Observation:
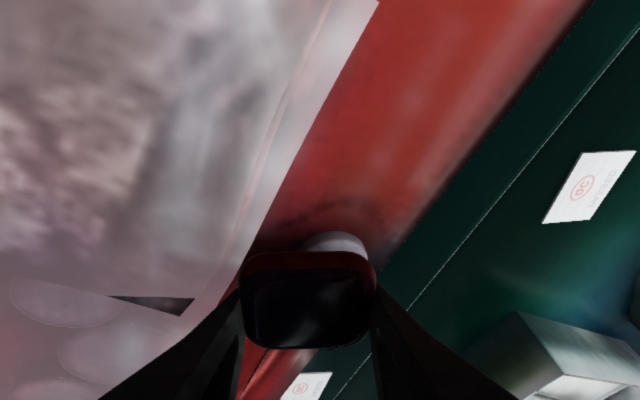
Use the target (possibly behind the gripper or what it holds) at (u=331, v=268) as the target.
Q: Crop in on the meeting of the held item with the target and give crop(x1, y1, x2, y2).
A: crop(220, 160, 450, 390)
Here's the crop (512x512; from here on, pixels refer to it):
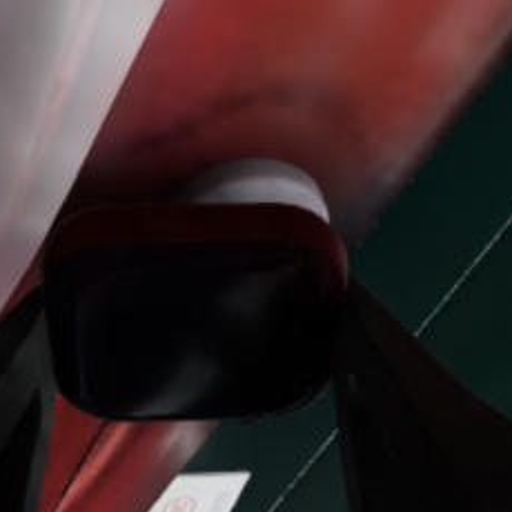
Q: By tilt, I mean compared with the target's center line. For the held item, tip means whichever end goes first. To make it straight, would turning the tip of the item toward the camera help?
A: Yes
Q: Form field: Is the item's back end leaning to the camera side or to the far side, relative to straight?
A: The back end leans 6° to the camera side.
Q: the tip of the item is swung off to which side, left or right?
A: right
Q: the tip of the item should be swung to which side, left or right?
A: left
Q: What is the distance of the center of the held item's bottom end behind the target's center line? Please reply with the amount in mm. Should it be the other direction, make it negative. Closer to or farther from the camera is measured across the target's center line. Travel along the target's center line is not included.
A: -7.1
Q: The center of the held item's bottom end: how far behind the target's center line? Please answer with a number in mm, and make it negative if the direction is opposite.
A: -7.1
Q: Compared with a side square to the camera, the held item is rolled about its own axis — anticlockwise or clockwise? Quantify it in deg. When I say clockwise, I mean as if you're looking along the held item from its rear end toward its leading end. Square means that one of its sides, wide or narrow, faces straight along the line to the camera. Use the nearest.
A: 0°
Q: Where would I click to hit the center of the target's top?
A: (248, 241)
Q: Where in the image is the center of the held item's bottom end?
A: (194, 286)
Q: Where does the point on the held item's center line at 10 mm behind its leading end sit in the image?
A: (195, 337)
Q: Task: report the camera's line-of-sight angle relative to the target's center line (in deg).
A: 49°
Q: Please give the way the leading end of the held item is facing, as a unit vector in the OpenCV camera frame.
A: [-0.04, -0.52, 0.86]
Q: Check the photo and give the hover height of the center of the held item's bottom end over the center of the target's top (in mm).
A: 12.2 mm
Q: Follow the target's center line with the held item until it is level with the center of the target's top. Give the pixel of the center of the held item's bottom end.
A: (184, 229)
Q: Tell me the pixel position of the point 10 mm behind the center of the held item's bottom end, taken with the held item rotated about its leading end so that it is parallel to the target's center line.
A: (204, 340)
